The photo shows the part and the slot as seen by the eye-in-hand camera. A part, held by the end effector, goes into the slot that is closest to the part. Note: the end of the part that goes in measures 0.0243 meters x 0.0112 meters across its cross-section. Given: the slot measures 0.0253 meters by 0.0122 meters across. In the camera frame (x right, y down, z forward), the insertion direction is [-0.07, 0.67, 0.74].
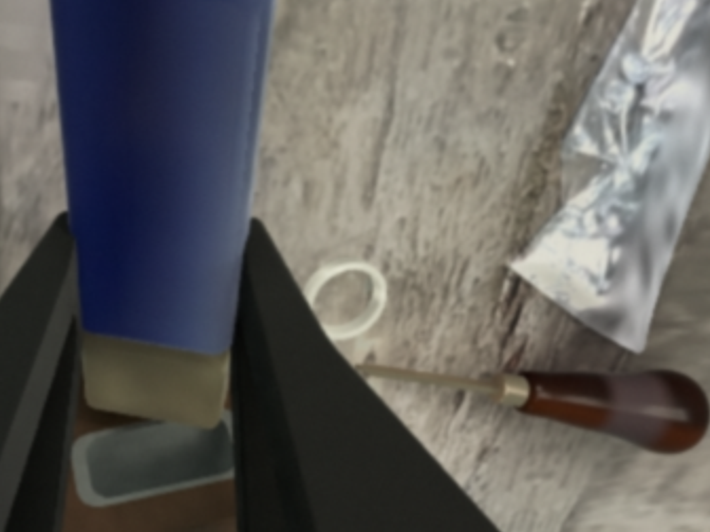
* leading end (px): x=157, y=397
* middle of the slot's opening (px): x=161, y=454
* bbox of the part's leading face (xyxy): [87, 367, 225, 432]
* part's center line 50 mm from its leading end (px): x=167, y=166
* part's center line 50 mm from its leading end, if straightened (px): x=163, y=170
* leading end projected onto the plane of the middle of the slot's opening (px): x=157, y=416

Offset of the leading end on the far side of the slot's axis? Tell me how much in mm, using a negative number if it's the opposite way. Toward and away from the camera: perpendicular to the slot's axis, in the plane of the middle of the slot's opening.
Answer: 8

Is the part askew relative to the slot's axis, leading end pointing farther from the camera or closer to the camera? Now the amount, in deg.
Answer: closer, 1 deg

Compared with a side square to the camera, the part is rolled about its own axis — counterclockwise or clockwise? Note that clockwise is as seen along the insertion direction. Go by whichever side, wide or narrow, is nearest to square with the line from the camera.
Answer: clockwise

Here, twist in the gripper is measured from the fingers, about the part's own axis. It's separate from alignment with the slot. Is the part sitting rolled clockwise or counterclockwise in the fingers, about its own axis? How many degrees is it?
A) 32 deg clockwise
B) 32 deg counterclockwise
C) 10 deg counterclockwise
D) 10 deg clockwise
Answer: D

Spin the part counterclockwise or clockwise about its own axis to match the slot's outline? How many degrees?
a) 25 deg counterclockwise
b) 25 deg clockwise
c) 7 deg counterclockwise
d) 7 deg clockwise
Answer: a

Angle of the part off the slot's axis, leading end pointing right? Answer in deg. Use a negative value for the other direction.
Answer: -1
